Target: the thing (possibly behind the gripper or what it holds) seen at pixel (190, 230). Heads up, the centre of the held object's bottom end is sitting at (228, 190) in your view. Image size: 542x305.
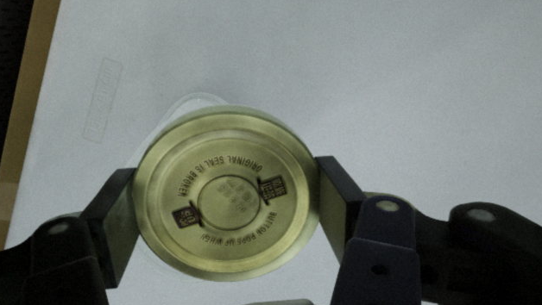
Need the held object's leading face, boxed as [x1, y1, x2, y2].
[137, 103, 316, 263]

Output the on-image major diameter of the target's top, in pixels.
124 px

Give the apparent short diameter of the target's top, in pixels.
109 px

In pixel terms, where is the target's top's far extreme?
(187, 283)

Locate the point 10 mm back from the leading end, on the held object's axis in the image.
(228, 204)

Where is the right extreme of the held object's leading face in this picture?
(315, 197)

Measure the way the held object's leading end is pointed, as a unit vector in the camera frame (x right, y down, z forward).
[-0.05, -0.35, 0.94]

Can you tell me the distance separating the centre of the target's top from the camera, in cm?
16.6 cm

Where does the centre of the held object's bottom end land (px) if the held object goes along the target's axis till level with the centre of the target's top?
(227, 167)

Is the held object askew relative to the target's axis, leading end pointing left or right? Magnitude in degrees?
0.0°

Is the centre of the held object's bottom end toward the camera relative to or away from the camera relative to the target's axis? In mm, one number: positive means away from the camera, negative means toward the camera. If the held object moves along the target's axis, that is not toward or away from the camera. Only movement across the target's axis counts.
-32.3

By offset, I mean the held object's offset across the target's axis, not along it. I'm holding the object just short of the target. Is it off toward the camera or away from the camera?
It's off toward the camera.

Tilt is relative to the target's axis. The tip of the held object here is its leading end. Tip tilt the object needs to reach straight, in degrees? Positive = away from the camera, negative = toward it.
+4.3°

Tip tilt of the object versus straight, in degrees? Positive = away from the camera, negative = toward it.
-4.3°
